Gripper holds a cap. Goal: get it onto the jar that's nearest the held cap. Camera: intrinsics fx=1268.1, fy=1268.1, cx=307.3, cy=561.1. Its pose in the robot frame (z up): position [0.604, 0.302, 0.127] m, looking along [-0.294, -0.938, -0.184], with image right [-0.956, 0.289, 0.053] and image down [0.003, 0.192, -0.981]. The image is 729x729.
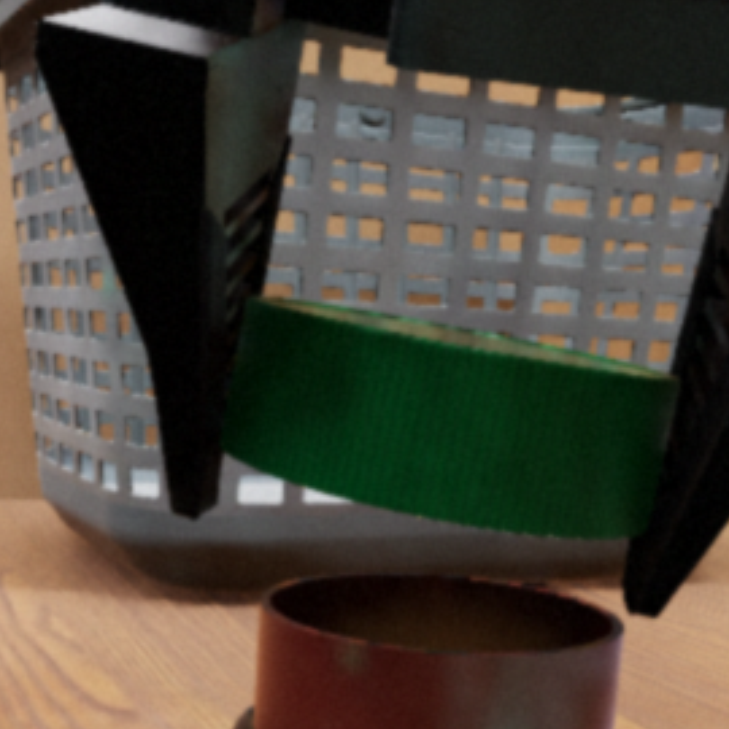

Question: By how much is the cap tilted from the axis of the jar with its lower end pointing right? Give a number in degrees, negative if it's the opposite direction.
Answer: -8

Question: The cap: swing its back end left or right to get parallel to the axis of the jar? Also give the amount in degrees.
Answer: Left, 8°

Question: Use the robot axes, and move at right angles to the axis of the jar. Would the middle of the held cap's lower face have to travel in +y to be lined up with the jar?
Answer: No

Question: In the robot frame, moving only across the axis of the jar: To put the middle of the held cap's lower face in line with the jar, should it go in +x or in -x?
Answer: -x

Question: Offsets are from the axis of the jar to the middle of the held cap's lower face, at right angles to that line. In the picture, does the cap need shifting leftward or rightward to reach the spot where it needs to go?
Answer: It needs shifting rightward.

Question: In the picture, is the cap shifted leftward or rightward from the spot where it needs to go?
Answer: It's shifted leftward.

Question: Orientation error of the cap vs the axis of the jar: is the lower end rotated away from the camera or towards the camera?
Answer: Away

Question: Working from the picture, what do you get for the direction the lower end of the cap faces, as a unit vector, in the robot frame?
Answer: [0.11, -0.09, -0.99]

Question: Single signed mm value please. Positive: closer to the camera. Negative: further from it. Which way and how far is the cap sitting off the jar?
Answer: 3.4

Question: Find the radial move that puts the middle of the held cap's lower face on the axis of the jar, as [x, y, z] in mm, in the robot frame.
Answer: [-3.8, -2.0, 0.0]

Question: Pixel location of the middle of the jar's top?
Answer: [439, 608]

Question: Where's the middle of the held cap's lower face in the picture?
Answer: [431, 480]

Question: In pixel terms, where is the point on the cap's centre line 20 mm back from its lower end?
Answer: [457, 354]

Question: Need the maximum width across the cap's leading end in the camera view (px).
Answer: 436 px

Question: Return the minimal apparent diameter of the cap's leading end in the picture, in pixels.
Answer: 67 px

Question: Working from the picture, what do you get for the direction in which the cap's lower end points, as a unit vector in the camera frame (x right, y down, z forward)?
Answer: [-0.18, 0.96, 0.23]

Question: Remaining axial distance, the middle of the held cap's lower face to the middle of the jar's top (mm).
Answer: 21.3 mm

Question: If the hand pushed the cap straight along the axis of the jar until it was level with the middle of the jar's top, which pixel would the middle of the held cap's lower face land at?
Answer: [422, 611]

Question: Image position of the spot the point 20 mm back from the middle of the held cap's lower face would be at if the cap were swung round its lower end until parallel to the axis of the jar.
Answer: [440, 352]
